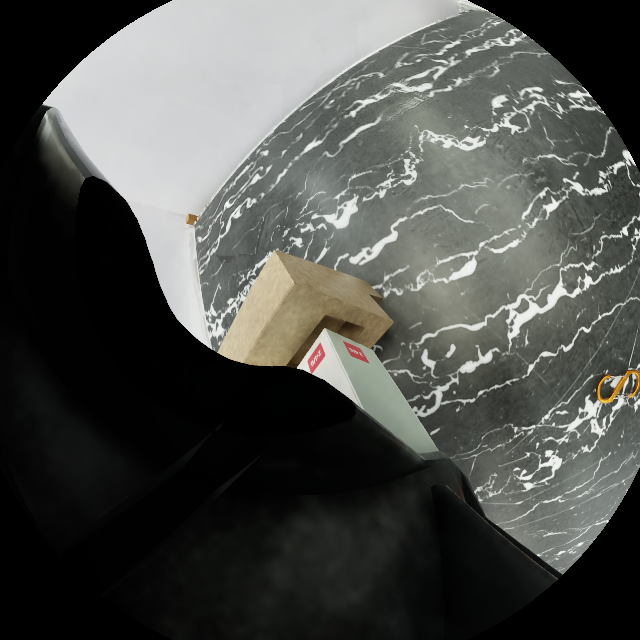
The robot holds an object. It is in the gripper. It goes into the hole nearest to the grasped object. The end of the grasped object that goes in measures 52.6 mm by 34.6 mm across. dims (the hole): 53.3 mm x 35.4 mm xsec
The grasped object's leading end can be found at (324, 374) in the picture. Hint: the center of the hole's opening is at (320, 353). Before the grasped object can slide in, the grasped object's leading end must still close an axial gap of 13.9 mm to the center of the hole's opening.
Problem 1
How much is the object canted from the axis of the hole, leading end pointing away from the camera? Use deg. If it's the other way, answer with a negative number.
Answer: +18
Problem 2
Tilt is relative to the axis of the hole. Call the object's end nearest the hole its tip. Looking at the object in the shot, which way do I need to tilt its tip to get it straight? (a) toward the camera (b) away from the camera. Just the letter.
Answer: a
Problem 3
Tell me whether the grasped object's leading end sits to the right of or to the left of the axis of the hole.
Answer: Left
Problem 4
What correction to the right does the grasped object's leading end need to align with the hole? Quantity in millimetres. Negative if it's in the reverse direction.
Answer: +4.2
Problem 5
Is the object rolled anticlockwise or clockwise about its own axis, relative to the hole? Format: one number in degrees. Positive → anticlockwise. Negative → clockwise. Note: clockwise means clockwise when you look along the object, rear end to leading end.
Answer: 0
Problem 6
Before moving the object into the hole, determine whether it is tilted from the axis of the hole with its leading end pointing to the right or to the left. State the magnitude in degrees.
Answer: Right, 5°
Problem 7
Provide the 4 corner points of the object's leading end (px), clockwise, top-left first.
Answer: (324, 327), (372, 349), (323, 409), (276, 396)
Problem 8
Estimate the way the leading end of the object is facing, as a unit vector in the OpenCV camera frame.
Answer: [-0.22, -0.46, 0.86]
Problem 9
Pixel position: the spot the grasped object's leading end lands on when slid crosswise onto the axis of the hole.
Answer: (330, 371)
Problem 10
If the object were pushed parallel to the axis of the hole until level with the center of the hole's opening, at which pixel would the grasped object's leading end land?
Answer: (314, 356)
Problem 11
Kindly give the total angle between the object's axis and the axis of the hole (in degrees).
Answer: 19°
